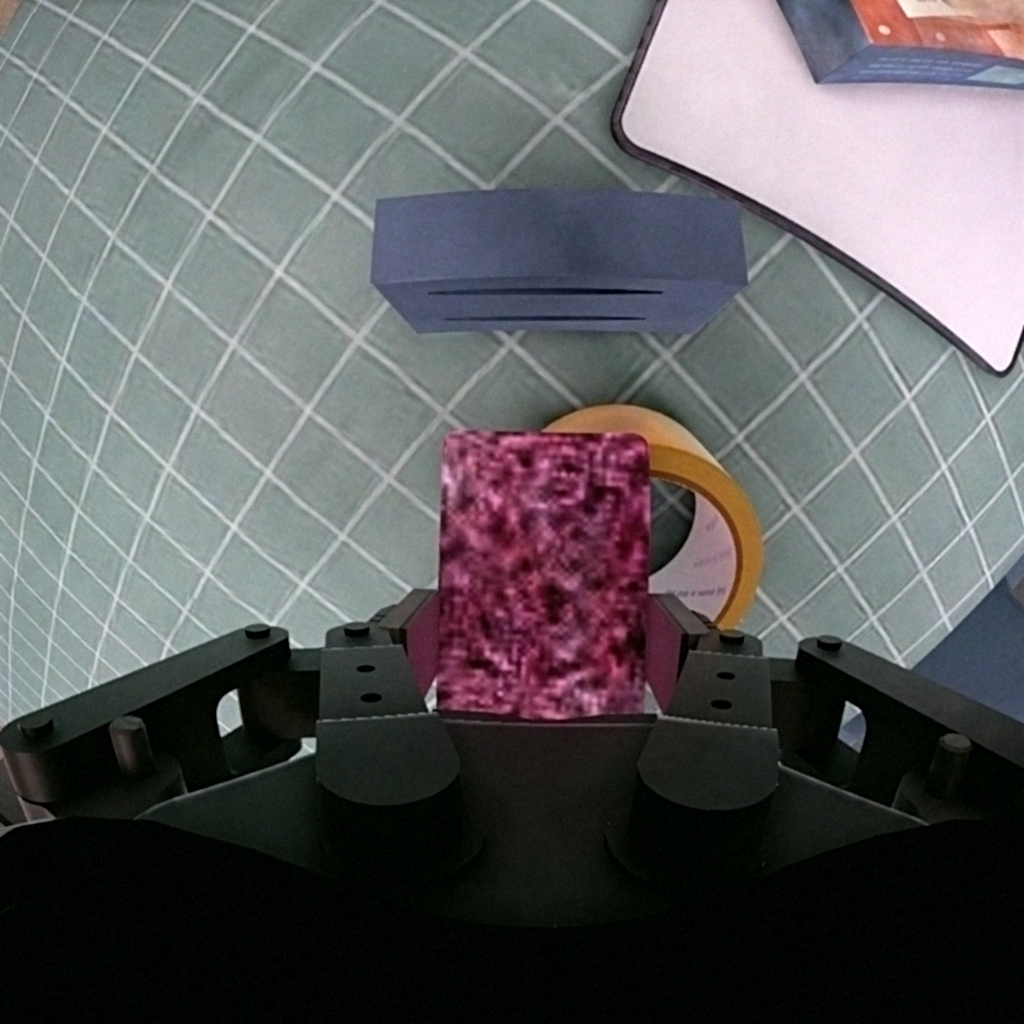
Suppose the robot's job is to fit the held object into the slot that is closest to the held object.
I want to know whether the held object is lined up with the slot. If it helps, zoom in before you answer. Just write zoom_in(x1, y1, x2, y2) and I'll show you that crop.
zoom_in(250, 210, 830, 790)
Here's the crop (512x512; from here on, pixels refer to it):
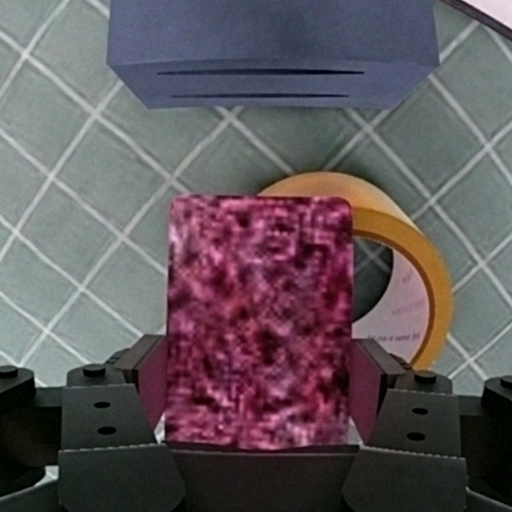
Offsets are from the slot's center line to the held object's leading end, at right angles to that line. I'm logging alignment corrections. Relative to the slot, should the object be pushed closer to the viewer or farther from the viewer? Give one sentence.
It should be pushed farther from the viewer.
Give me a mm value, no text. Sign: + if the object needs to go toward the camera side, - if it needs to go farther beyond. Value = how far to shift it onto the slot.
-2.6
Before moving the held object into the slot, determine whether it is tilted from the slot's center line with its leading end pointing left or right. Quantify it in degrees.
right, 1°
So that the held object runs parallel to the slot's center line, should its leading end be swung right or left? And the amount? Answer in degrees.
left, 1°
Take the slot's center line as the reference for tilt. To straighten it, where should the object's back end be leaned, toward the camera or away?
It should be leaned away from the camera.
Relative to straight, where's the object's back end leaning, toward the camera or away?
It's leaning toward the camera.
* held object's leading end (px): (261, 195)
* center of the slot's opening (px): (260, 95)
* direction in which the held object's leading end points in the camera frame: [0.02, -0.99, 0.11]
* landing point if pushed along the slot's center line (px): (260, 93)
